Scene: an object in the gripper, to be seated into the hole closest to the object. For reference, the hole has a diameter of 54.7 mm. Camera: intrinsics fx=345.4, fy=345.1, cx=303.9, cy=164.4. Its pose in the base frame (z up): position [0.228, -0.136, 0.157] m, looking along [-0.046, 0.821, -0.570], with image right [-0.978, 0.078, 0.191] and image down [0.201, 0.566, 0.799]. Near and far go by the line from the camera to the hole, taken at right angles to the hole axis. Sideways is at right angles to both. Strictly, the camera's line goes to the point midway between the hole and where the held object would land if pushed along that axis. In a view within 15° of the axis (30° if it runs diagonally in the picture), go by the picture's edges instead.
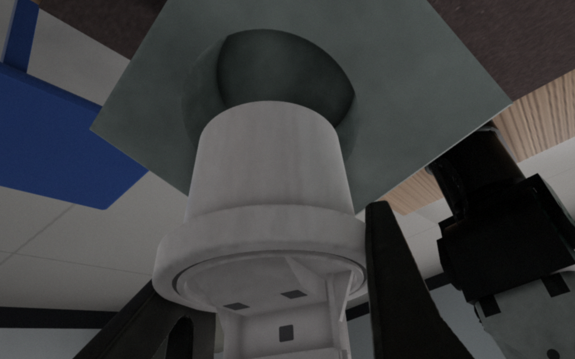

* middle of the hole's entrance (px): [269, 122]
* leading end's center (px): [270, 150]
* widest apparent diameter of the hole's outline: 182 px
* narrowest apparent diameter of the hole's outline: 160 px
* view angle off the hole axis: 28°
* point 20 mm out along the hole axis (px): [255, 156]
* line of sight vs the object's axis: 51°
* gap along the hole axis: 10.9 mm
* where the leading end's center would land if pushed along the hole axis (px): [276, 133]

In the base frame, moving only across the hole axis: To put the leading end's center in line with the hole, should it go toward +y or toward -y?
-y

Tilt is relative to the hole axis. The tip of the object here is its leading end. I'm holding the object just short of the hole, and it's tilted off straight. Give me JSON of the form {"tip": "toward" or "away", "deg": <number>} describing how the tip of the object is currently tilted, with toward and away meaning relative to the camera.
{"tip": "toward", "deg": 17}

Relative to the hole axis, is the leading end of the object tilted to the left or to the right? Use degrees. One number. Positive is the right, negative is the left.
-16

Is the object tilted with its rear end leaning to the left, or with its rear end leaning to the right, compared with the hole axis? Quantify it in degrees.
16° right

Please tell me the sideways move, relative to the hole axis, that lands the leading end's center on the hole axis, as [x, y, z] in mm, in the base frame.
[1.5, -3.3, -1.9]

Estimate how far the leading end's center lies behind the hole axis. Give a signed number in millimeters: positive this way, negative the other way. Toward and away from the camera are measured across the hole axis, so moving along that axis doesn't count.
2.5

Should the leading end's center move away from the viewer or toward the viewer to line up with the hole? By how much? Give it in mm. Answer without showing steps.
2.5 mm toward
